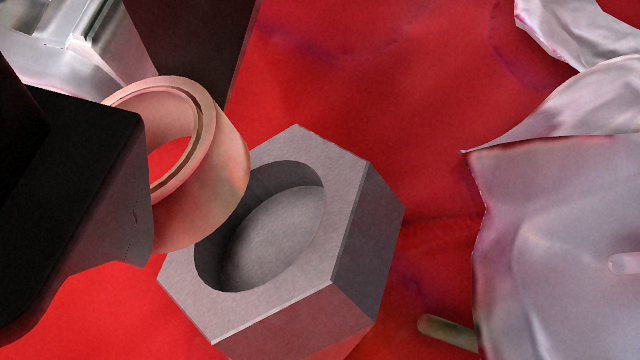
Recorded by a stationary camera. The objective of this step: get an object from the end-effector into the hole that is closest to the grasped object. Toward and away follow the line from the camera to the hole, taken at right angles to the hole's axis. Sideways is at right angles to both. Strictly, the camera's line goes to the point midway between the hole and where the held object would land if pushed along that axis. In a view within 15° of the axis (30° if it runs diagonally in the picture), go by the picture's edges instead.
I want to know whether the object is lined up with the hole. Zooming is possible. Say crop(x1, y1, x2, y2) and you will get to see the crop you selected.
crop(20, 50, 330, 360)
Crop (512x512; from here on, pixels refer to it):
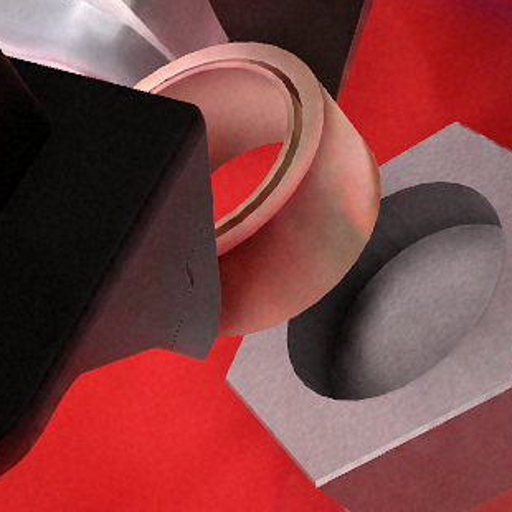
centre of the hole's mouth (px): [391, 285]
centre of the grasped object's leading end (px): [261, 222]
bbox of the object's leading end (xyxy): [145, 115, 382, 340]
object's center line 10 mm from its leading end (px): [223, 183]
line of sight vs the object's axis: 44°
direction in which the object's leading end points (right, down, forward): [0.33, 0.51, 0.79]
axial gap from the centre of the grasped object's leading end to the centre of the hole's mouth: 18.4 mm
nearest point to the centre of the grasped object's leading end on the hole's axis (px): [313, 211]
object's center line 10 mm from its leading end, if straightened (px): [213, 179]
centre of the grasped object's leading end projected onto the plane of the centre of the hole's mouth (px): [340, 293]
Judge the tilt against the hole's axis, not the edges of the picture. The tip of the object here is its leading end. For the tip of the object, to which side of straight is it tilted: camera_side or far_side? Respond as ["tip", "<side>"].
["tip", "far_side"]
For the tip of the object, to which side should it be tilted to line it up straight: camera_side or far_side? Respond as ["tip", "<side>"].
["tip", "camera_side"]
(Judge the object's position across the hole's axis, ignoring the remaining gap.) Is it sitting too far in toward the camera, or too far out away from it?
Too far out away from it
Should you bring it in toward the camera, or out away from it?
In toward the camera
